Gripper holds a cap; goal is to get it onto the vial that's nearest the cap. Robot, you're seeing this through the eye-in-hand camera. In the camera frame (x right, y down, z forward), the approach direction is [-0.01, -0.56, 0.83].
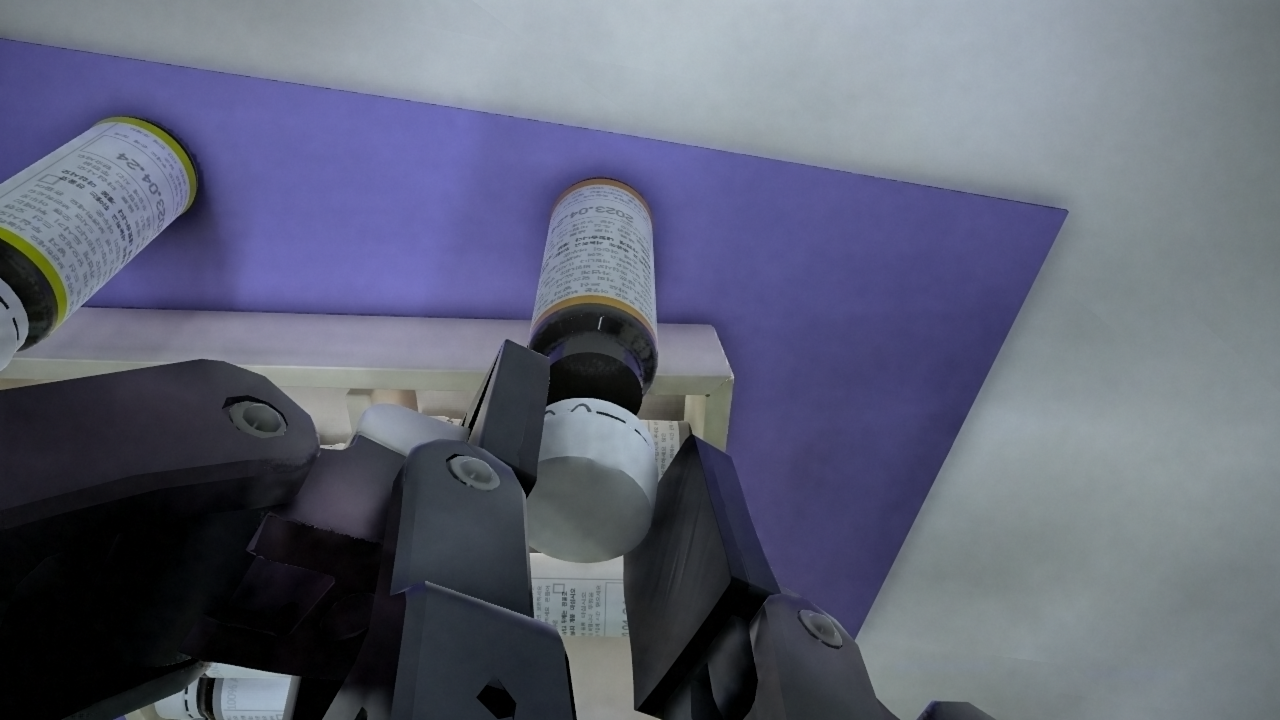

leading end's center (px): [588, 450]
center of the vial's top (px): [589, 396]
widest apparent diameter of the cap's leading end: 134 px
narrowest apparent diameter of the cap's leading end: 101 px
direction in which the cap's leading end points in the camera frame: [0.06, -0.57, 0.82]
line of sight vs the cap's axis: 41.3 degrees
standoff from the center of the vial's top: 17 mm
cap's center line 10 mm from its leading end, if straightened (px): [585, 495]
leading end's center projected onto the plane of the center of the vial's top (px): [592, 385]

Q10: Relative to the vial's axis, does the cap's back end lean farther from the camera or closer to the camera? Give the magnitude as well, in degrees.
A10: farther, 0.7 degrees

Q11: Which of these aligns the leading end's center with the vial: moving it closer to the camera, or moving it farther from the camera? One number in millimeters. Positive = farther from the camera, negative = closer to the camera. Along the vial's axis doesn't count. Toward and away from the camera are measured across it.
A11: 2

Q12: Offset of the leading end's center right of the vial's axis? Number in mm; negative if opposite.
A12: 0
